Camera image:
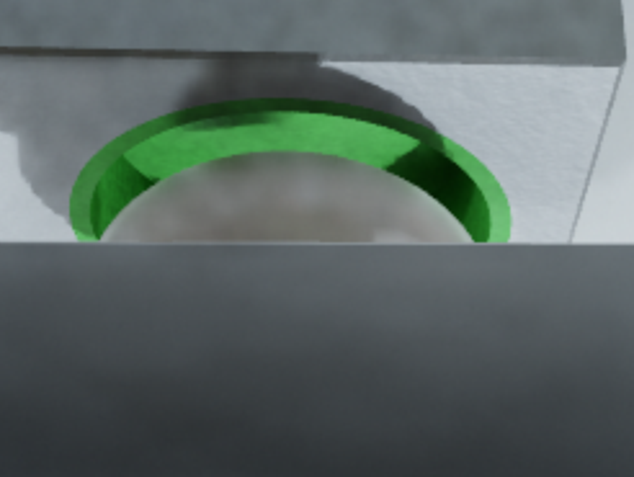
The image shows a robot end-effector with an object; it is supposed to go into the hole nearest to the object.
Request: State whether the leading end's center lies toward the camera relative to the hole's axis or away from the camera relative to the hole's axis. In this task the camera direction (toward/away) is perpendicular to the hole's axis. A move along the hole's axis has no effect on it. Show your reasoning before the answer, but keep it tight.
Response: Leading end at (288, 311), hole at (290, 230)
Gap along the axis ≈ 13.6 mm
Pushed straight in, it lands at (292, 217)
Its miss has a component of 12.9 px toward the camera
Scale that way ≈ 4.1 px/mm
Offset = 12.9 / 4.1 = 3.1 mm
=> toward

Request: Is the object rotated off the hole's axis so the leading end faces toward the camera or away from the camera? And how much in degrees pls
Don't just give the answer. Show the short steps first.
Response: If it were straight, the object would be seen about 62° from end-on
It's seen about 43° from end-on
Its tail end leans 62 - 43 = 19° toward the camera, so its leading end points away from the camera
=> away, 19°
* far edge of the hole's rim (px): (286, 323)
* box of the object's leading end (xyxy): [85, 147, 490, 447]
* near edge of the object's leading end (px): (295, 147)
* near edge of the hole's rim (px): (294, 112)
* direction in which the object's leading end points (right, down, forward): [0.03, -0.69, 0.72]
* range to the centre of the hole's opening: 18.8 cm
